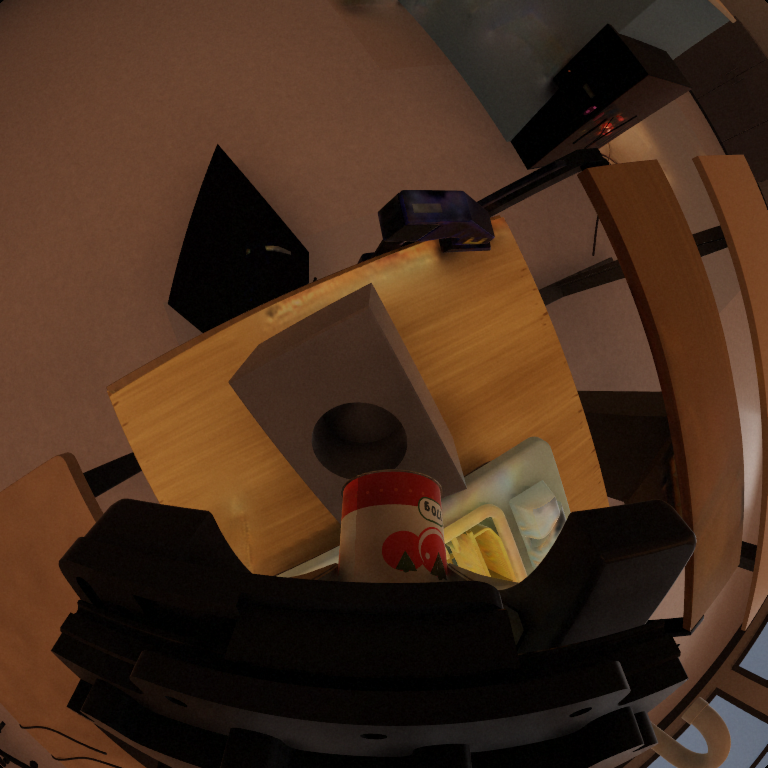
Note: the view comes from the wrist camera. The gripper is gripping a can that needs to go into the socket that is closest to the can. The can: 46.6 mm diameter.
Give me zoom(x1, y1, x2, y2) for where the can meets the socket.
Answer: zoom(200, 330, 520, 650)
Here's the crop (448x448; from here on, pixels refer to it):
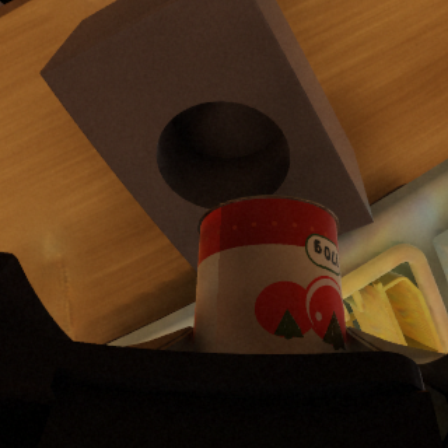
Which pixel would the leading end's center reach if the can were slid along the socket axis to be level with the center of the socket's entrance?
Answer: (266, 183)
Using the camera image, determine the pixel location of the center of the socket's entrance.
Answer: (222, 160)
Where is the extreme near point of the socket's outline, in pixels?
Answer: (222, 101)
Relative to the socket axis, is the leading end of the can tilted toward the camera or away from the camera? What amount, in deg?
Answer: 19.4° toward
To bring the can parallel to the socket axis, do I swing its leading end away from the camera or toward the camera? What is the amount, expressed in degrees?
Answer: 19.4° away
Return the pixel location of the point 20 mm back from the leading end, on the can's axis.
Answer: (269, 287)
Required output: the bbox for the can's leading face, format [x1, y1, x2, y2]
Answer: [197, 194, 339, 259]
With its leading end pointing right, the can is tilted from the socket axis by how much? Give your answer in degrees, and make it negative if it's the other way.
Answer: -0.1
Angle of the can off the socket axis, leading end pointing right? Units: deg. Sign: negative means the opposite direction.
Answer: -0.1
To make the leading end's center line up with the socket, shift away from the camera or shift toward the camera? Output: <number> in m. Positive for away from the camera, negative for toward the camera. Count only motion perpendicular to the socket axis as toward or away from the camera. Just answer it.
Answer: -0.0104
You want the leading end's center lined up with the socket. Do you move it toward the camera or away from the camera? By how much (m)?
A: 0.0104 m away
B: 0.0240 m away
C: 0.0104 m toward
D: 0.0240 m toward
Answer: C
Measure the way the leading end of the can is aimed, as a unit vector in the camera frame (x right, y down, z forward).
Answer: [0.00, -0.72, 0.70]
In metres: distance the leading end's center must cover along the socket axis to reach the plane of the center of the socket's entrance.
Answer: 0.0253 m
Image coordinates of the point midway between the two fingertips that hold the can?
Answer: (266, 339)
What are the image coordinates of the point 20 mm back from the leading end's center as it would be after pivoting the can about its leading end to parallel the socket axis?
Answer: (270, 275)
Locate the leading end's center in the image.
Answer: (268, 230)
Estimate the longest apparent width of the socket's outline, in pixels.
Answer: 134
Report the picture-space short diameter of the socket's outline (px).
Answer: 108
